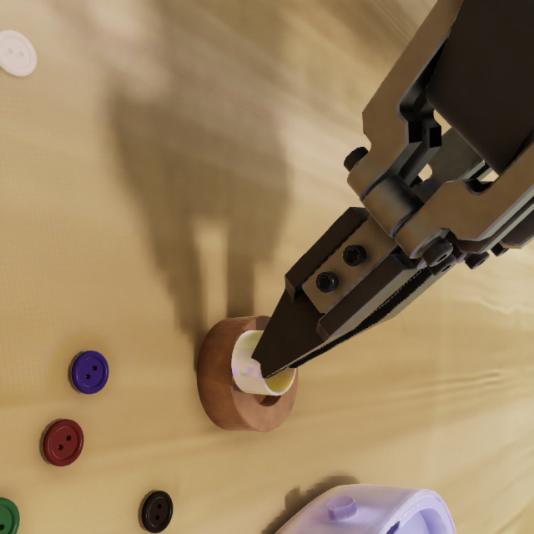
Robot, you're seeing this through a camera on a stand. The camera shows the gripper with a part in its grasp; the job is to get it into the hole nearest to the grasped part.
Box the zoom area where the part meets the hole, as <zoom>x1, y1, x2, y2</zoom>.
<zoom>140, 290, 290, 440</zoom>
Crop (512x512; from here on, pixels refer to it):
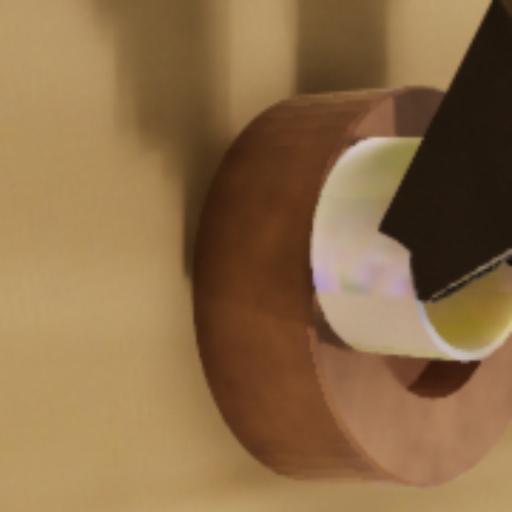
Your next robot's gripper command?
Swing the part's back end 4° up in the image, pivoting on its leading end. Move the part 3.8 mm down in the image and 13.5 mm away from the camera. Then slide it straight in.
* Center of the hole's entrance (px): (434, 282)
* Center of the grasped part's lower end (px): (378, 243)
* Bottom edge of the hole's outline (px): (437, 399)
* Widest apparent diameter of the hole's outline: 230 px
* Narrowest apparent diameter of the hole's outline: 131 px
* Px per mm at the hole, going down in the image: 10.3
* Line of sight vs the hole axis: 54°
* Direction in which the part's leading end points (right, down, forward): [-0.81, 0.05, 0.58]
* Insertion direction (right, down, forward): [-0.81, 0.12, 0.57]
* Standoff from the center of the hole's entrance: 3.4 mm
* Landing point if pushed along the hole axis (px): (349, 244)
